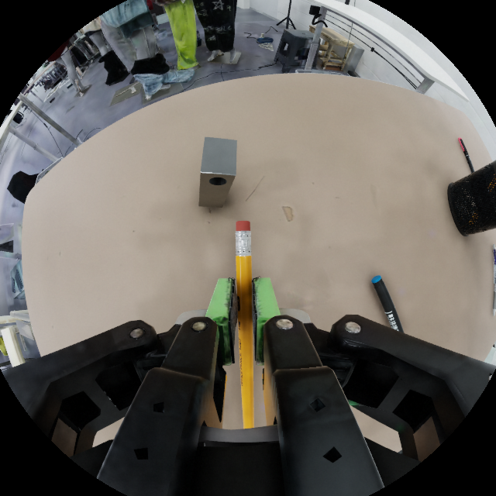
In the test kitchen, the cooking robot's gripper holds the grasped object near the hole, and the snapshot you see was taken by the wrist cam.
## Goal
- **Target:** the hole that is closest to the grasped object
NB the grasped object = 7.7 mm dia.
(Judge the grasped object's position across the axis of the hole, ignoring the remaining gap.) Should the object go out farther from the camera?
Yes

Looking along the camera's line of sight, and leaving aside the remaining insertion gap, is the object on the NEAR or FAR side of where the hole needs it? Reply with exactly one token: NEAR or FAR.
NEAR

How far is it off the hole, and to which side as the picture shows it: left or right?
13.5 mm to the right

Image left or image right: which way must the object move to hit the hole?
Image left

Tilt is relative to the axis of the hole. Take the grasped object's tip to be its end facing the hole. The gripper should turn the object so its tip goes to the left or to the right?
So the tip goes to the right.

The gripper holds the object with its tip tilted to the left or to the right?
The tip is tilted to the left.

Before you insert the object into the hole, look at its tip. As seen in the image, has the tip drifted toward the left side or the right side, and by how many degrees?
The left side, 2 degrees

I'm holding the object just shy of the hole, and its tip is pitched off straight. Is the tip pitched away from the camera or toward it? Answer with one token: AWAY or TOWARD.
TOWARD

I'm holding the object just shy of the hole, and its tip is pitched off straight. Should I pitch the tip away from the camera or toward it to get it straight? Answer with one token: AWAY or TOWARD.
AWAY
